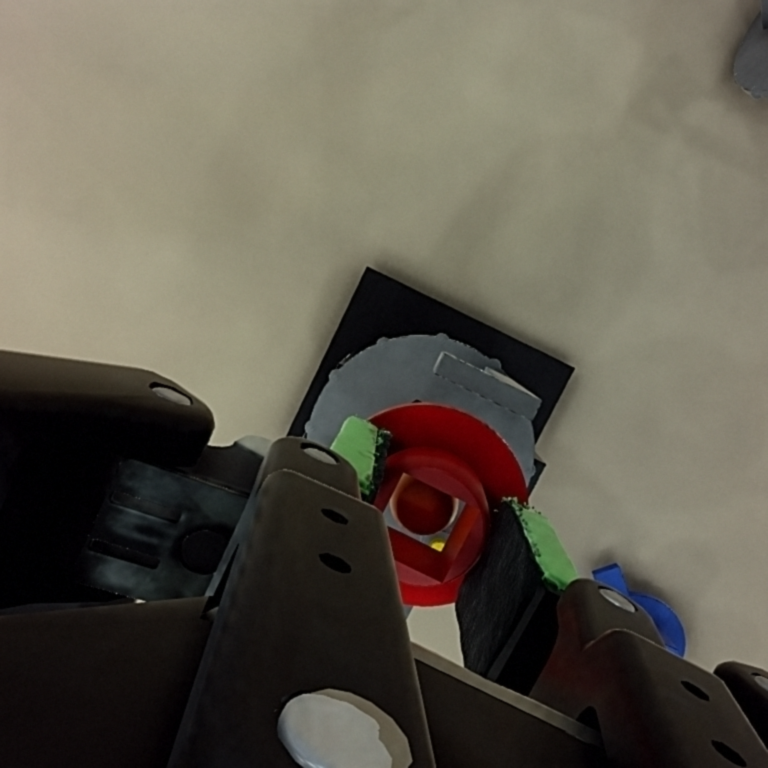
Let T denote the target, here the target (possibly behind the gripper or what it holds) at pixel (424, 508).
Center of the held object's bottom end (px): [423, 502]
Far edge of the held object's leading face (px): [431, 598]
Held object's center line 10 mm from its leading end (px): [423, 517]
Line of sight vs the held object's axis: 17 degrees
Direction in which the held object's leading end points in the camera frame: [0.06, -0.12, 0.99]
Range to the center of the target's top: 14.3 cm
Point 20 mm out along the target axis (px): [426, 541]
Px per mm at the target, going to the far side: 4.9
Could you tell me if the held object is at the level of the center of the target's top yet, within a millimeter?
Yes
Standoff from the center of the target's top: 0.7 mm
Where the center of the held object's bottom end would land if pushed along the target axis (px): [423, 501]
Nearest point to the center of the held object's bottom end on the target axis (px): [424, 509]
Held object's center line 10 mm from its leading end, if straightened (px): [424, 516]
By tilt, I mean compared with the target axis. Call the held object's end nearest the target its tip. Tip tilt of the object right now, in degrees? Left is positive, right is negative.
-2°
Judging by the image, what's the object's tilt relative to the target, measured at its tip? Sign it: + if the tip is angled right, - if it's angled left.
2°
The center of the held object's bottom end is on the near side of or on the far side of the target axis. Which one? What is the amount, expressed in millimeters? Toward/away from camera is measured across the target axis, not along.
Near side, 1.5 mm
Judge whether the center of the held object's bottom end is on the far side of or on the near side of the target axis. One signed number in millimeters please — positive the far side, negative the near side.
-1.5
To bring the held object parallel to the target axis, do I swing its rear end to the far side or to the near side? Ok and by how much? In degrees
Near side, 1 degree
